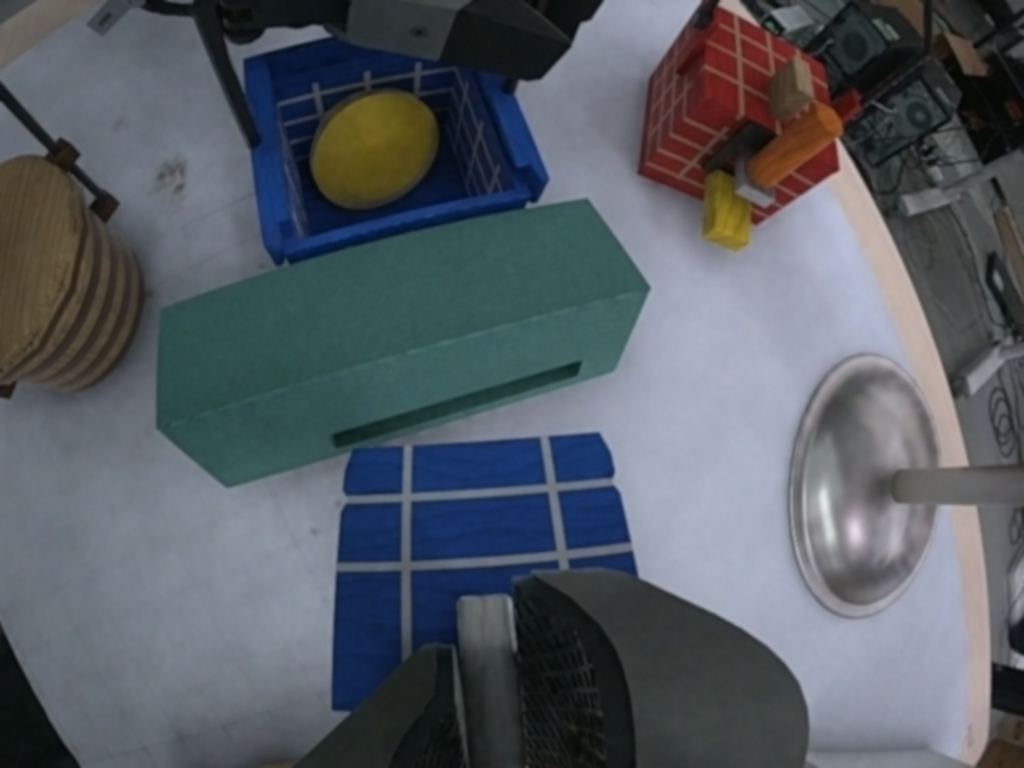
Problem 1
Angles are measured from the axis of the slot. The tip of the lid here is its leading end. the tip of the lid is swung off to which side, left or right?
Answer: right
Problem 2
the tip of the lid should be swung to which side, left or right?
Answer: left
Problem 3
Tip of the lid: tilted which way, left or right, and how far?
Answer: 14° to the right
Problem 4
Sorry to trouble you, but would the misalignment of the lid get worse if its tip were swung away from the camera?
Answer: Yes
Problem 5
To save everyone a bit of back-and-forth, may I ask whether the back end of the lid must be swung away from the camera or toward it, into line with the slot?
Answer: Away
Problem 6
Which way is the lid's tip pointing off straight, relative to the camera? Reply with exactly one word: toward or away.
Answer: away
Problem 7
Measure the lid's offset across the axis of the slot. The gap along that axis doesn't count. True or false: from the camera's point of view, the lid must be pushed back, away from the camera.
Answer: True
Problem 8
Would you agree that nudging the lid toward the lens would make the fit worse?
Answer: Yes
